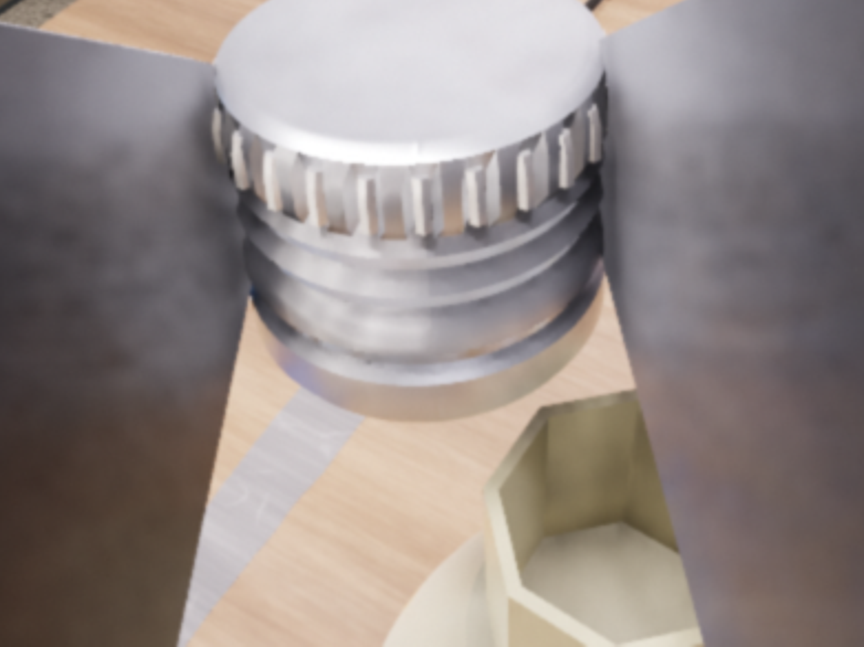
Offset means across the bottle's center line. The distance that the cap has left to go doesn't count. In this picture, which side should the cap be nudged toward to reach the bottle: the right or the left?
It should be nudged toward the right.
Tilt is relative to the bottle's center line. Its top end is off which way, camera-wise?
Away from the camera.
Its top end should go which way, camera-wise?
Toward the camera.
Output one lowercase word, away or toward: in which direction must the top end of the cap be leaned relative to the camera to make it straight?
toward
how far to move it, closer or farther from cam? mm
closer, 14.2 mm
